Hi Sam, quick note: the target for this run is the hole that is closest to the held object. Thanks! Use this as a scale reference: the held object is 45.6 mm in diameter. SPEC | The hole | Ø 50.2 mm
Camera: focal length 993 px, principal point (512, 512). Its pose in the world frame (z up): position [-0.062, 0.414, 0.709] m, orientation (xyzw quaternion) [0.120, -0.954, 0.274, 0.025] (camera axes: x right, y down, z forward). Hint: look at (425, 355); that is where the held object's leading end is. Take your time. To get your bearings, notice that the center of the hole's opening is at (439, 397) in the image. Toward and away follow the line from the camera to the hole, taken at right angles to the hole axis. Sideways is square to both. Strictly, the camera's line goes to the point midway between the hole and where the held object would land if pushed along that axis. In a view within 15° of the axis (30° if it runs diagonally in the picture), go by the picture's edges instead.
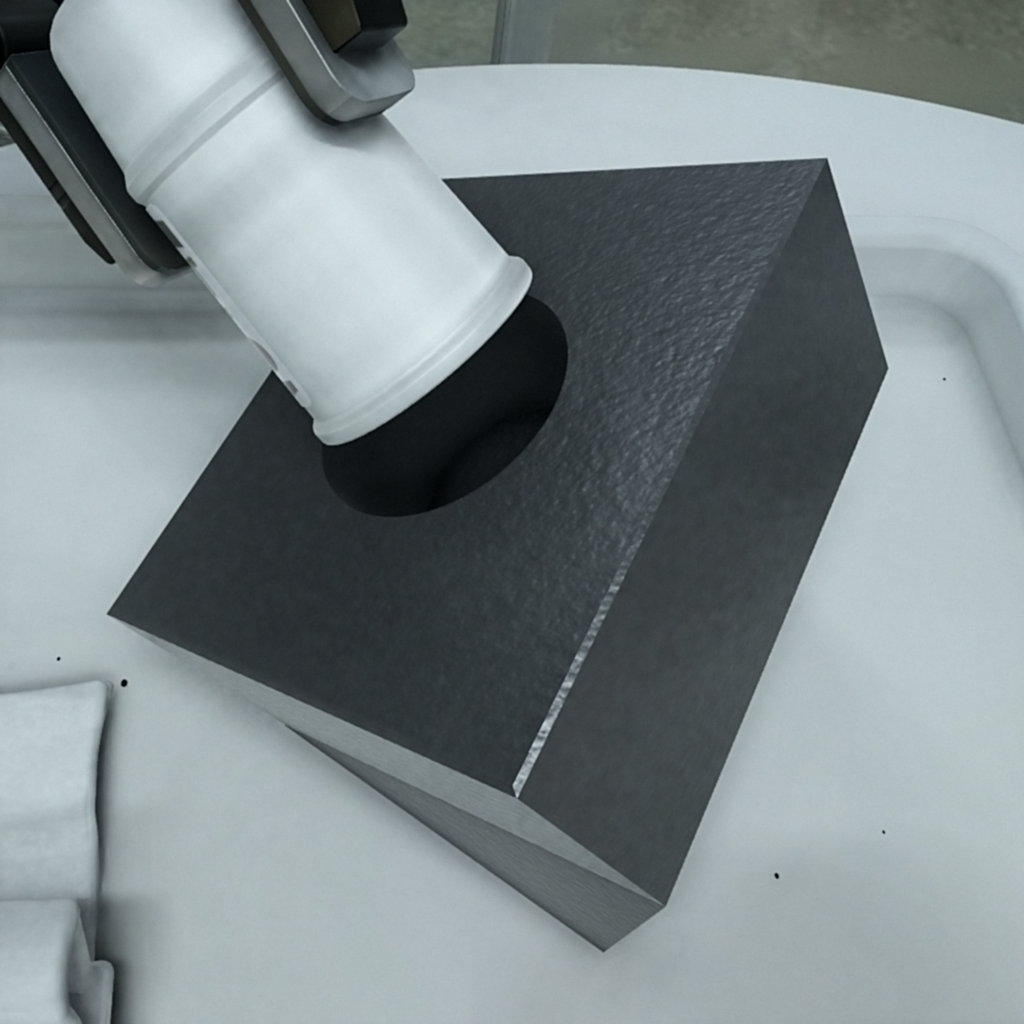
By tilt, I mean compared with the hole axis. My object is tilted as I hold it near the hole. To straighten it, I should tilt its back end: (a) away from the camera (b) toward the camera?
b
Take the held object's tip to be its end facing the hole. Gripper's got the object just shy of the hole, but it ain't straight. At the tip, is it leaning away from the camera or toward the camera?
Toward
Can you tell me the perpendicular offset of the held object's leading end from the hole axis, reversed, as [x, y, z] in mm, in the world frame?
[2.0, 1.4, -1.4]
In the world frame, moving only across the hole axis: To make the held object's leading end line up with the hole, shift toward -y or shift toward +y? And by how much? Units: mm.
1.4 mm +y
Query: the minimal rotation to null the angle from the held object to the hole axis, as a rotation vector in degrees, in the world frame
[-14, -16, 10]
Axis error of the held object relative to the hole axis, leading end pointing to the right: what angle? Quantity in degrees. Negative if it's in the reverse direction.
1
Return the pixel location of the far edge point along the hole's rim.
(389, 335)
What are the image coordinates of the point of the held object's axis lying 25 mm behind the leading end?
(327, 236)
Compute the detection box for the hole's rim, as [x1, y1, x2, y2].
[322, 290, 567, 516]
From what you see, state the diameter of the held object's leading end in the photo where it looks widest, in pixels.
270
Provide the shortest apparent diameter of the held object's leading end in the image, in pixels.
55
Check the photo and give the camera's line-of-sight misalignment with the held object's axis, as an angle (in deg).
78
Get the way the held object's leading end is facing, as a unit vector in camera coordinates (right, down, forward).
[0.60, 0.71, 0.37]
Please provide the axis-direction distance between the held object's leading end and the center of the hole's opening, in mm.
9.0
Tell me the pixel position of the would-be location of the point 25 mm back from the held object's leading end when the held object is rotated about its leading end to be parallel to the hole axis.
(341, 249)
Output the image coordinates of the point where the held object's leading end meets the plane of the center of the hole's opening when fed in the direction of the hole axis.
(452, 388)
